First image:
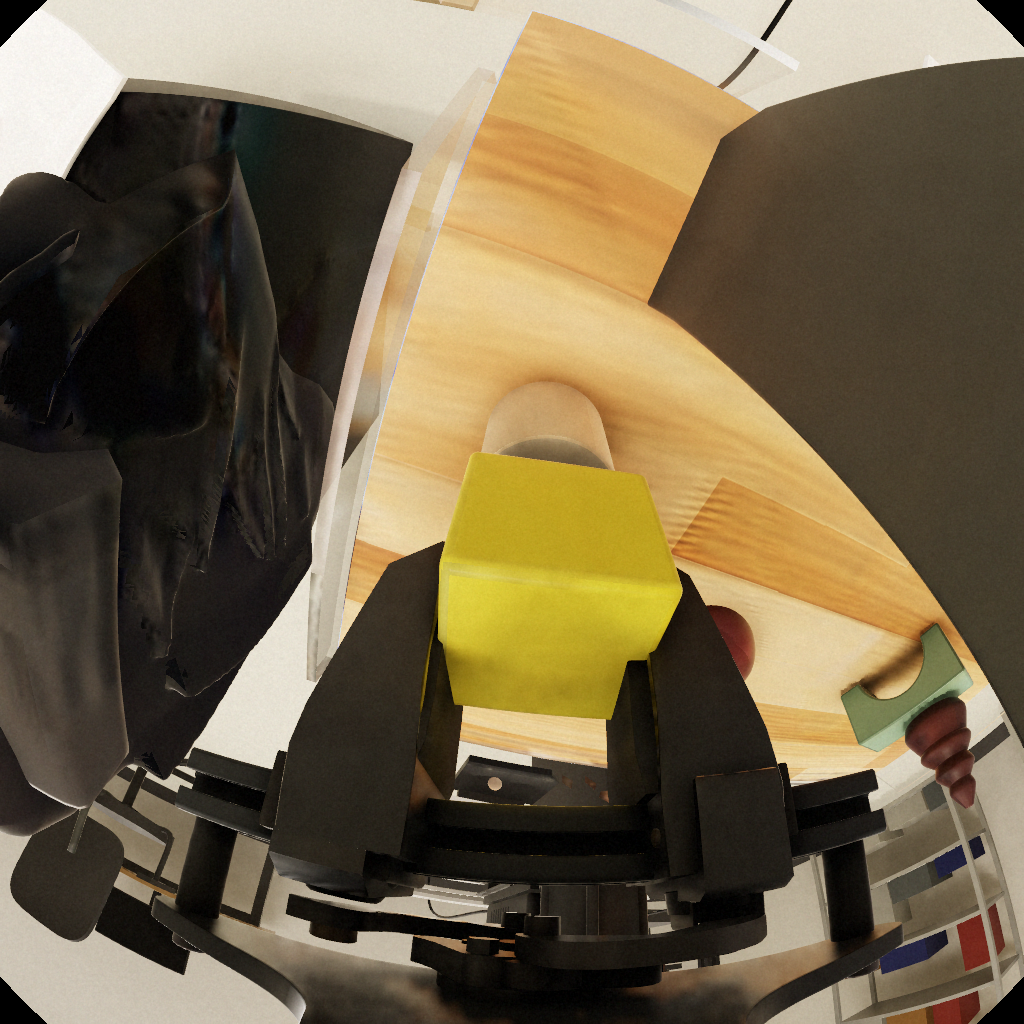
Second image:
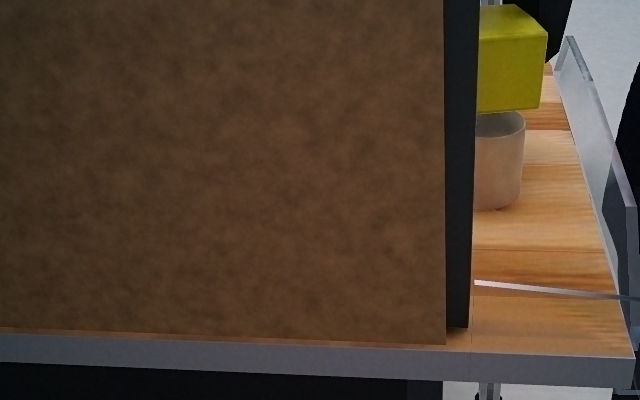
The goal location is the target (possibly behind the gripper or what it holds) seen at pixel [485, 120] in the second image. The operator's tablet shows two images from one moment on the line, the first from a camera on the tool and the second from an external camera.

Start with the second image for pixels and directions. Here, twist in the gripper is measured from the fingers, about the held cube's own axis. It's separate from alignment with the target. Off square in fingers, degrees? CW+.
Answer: +7.5°
